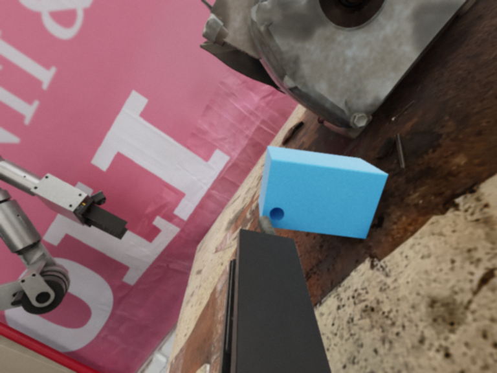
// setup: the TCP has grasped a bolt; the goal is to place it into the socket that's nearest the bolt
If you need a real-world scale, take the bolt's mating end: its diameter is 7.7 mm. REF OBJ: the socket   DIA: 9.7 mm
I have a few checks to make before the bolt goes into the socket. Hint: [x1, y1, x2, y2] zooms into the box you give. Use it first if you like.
[210, 150, 310, 250]
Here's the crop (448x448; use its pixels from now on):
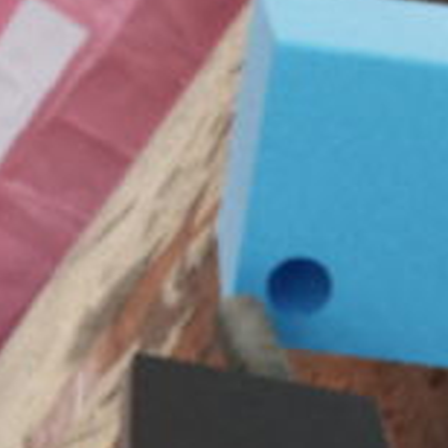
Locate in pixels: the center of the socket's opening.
(299, 287)
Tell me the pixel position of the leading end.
(238, 314)
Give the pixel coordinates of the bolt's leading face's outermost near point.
(236, 294)
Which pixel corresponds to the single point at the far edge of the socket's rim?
(303, 315)
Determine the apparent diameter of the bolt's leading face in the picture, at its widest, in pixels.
54 px
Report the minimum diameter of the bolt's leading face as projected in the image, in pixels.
40 px
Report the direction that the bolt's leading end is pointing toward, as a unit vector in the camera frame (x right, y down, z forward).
[-0.20, -0.51, 0.84]
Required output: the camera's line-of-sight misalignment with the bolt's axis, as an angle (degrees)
42°
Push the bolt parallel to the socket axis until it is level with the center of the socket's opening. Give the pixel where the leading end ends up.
(237, 298)
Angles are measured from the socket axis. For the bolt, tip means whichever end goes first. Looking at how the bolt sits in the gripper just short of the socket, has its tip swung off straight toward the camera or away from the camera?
Its tip has swung 13° toward the camera.
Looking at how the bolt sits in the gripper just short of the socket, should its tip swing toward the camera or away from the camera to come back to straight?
Its tip should swing 13° away from the camera.
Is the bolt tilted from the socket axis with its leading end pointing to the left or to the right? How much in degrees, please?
left, 10°
